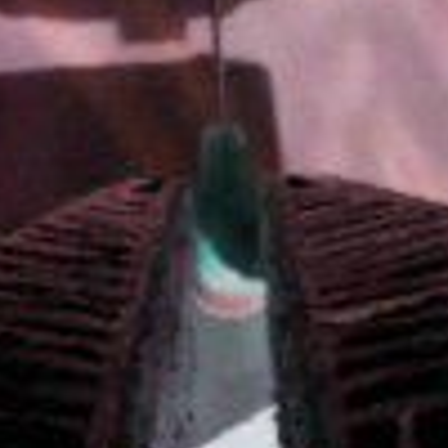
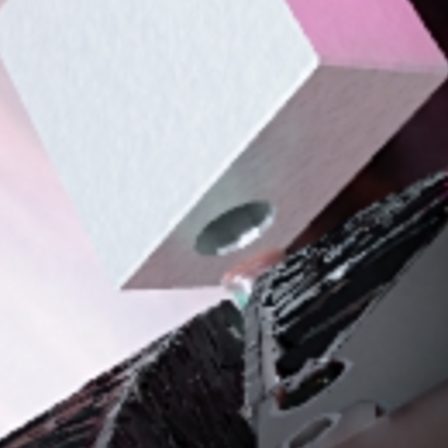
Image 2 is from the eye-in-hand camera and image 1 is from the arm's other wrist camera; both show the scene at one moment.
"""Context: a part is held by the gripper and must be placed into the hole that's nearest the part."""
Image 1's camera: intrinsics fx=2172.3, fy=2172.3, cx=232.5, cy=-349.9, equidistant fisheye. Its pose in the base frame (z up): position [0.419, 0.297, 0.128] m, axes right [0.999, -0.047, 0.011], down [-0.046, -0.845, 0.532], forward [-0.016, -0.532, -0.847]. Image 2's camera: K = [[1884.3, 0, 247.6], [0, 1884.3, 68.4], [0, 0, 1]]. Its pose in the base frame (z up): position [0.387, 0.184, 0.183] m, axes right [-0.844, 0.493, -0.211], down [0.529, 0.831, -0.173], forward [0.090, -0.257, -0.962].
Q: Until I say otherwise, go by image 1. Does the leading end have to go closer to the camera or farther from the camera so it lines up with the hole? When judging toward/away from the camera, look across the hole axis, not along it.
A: Closer
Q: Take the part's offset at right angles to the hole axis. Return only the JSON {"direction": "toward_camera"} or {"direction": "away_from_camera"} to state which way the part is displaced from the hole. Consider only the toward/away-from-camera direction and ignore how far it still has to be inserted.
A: {"direction": "away_from_camera"}
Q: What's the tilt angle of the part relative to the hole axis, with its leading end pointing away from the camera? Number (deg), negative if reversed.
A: -12
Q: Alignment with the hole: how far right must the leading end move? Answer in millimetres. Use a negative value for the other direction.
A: -1.0
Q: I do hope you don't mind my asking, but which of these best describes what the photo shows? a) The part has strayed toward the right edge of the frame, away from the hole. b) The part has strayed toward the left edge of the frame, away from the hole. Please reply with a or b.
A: a
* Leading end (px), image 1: (232, 287)
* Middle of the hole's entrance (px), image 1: (226, 331)
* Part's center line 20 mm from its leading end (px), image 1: (222, 133)
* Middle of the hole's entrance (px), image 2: (235, 228)
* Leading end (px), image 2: (251, 265)
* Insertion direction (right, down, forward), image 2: [-0.43, -0.76, 0.49]
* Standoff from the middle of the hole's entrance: 2.9 mm
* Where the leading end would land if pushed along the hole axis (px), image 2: (238, 242)
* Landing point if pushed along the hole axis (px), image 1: (234, 301)
